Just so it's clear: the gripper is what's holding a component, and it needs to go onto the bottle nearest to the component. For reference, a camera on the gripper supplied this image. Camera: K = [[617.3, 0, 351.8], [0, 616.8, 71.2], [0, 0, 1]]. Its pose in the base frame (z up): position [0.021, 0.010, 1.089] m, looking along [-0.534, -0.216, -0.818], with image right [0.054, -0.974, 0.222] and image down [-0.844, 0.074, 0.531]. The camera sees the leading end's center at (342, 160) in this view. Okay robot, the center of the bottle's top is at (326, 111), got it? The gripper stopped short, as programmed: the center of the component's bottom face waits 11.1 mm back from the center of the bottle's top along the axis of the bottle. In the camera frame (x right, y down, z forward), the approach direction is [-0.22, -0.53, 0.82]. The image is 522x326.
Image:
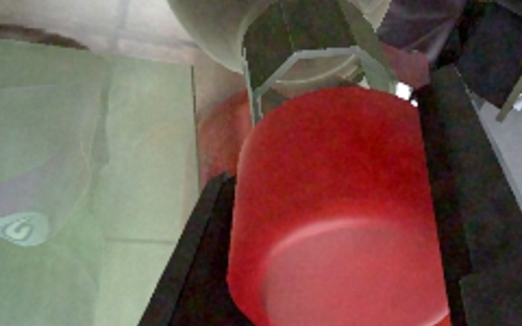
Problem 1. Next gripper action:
Swing the component's tail end 9° to the right, pivoting on its leading end. Move the component 2 mm toward the viewer. Then push it straight on.
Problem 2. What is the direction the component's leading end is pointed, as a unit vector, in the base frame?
[0.05, -0.14, -0.99]
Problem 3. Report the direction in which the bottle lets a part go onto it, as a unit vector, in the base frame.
[0.00, 0.00, -1.00]
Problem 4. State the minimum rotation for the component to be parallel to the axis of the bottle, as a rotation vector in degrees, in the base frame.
[8, 3, 0]
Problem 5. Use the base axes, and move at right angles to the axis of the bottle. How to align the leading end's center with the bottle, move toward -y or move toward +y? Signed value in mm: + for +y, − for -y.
0
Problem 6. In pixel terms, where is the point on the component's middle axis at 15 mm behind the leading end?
(350, 238)
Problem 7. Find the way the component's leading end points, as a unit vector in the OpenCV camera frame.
[-0.08, -0.58, 0.81]
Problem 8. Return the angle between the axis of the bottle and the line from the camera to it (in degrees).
38
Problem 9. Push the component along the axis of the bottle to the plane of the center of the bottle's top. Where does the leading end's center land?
(328, 118)
